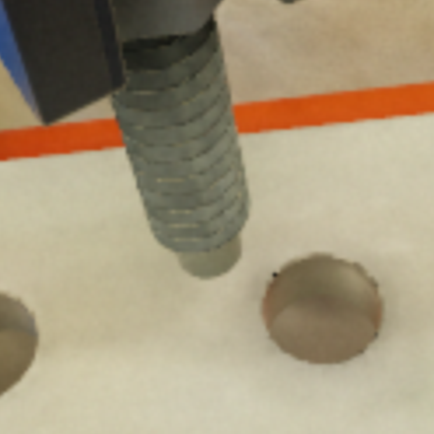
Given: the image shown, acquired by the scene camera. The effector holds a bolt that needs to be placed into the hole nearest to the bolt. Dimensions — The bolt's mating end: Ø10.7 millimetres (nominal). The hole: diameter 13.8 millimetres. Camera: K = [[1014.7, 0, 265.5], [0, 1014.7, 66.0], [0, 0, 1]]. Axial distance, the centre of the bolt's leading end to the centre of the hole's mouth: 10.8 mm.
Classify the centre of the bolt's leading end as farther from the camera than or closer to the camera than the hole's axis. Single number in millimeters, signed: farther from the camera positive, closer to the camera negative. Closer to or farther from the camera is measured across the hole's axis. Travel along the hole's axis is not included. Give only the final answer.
2
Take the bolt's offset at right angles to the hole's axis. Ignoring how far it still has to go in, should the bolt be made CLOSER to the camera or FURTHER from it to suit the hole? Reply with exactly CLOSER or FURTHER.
CLOSER
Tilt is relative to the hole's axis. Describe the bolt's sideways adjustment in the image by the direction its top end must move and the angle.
Right, 3°
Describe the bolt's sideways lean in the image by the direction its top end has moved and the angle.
Left, 3°
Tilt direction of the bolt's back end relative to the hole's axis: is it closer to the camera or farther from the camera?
farther
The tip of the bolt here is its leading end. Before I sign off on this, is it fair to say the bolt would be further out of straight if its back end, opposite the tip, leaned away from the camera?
Yes
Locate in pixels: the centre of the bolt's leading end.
[210, 252]
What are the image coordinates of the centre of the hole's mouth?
[321, 306]
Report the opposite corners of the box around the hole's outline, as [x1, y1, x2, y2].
[262, 254, 381, 362]
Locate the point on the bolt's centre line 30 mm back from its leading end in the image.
[162, 63]
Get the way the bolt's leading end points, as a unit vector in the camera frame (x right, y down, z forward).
[0.10, 0.70, 0.71]
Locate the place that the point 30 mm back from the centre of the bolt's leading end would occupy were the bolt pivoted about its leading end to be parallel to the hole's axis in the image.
[178, 77]
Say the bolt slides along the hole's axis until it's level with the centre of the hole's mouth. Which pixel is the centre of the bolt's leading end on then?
[218, 299]
